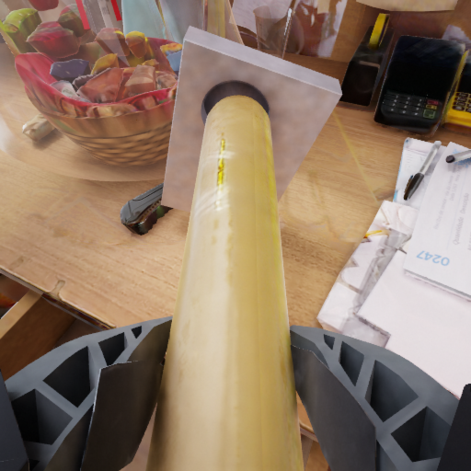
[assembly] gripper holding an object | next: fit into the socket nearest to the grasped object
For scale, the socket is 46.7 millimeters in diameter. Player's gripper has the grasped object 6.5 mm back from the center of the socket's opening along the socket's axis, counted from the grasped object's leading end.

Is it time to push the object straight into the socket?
No. Tilt the object's tail end 3° left and 2° away from the camera, pivoting on its leading end. Shift the object 0.0029 m left and 0.0028 m towards the camera. Then guide it straight in.
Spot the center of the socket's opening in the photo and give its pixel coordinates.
(235, 115)
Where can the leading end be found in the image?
(238, 125)
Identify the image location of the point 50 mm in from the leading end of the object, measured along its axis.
(236, 171)
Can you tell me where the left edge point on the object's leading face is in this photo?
(208, 121)
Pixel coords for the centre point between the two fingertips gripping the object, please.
(229, 341)
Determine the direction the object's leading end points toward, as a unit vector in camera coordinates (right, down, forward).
[0.03, -0.77, 0.64]
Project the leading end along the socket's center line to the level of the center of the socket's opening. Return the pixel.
(238, 119)
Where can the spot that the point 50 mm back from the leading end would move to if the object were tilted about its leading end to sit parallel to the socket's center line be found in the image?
(231, 174)
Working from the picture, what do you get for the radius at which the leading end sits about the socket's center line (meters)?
0.0040 m
